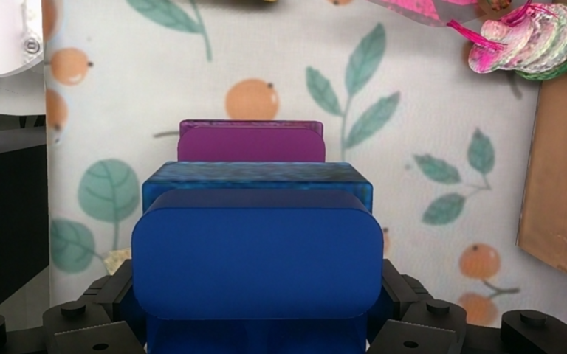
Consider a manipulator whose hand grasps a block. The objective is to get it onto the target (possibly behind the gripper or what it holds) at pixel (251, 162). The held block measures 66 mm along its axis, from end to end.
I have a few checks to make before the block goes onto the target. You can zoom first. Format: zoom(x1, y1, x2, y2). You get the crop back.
zoom(70, 14, 410, 354)
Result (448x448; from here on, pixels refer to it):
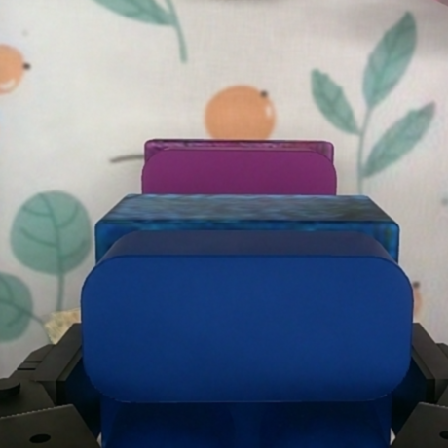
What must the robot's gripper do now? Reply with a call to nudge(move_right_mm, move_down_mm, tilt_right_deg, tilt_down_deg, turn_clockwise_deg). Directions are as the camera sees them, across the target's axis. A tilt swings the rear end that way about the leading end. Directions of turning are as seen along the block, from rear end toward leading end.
nudge(-1.7, -27.2, 1, -3, 0)
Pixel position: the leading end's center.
(247, 313)
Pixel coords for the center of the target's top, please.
(239, 195)
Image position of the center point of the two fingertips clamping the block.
(248, 367)
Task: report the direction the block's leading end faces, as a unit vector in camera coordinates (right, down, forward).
[-0.05, -0.18, 0.98]
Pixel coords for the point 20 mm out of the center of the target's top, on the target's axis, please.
(240, 203)
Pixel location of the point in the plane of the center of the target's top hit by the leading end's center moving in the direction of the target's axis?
(246, 283)
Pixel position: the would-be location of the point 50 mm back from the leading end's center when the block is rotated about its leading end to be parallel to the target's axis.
(251, 384)
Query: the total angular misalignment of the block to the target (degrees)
2.7°
